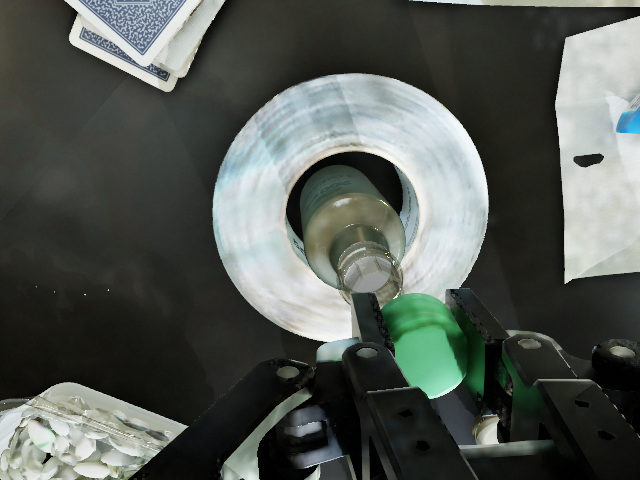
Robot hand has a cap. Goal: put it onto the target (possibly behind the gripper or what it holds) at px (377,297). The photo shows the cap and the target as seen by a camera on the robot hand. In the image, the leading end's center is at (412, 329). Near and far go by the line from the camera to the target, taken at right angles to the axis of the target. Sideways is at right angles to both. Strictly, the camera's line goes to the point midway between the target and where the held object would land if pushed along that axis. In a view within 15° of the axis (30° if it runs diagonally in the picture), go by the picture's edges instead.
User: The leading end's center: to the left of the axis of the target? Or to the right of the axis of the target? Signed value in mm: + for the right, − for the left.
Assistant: +6.0

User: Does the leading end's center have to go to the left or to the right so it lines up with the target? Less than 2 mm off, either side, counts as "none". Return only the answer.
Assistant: left
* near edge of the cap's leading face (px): (397, 296)
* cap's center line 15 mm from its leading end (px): (423, 356)
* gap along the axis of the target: 26.9 mm
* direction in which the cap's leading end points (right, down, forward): [-0.05, -0.33, 0.94]
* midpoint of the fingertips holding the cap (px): (409, 320)
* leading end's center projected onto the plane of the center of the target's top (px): (395, 296)

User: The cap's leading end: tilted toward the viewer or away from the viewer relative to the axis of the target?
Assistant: toward

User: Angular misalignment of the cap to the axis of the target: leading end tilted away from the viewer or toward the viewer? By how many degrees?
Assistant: toward, 2.6 deg
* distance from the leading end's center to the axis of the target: 6.5 mm
